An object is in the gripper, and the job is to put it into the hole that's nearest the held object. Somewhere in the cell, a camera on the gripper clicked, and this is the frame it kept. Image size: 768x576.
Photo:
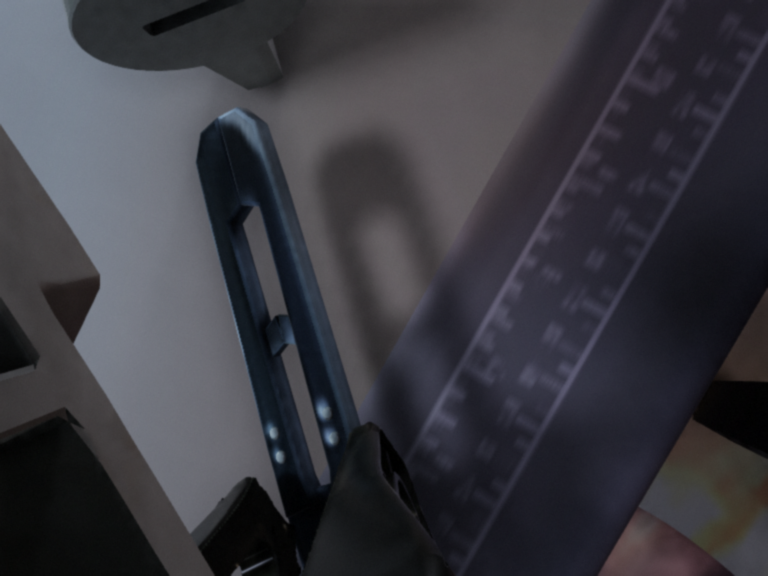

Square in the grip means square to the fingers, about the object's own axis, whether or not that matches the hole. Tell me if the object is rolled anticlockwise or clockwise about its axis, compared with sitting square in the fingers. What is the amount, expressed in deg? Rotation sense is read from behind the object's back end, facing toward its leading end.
anticlockwise, 25 degrees
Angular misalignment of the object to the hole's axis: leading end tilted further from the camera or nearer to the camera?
further
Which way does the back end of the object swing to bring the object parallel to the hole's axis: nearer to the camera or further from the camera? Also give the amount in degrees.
further, 2 degrees
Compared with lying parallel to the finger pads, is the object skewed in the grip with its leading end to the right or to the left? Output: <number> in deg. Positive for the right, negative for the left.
7
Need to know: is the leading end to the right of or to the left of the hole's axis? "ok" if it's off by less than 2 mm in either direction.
ok
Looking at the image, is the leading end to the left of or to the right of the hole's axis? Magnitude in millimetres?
right, 0.2 mm
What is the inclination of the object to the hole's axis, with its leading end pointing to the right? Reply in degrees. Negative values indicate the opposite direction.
0
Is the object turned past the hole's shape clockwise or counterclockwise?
counterclockwise
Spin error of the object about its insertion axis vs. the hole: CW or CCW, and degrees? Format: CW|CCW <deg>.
CCW 27
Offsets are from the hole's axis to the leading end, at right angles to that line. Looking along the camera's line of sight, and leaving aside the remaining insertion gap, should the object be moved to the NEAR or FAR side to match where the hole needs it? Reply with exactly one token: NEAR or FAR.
NEAR
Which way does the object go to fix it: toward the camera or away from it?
Toward the camera, 14.6 mm.
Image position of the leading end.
x=223, y=117
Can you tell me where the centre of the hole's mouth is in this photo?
x=194, y=13
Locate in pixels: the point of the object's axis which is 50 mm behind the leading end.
x=285, y=336
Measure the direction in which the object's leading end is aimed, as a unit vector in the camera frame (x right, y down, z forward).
[-0.29, -0.94, 0.19]
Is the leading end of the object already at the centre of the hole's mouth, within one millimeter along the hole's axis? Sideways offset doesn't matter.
no
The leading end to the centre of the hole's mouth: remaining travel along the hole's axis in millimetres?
17.4 mm
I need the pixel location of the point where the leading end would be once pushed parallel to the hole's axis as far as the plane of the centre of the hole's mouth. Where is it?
x=204, y=45
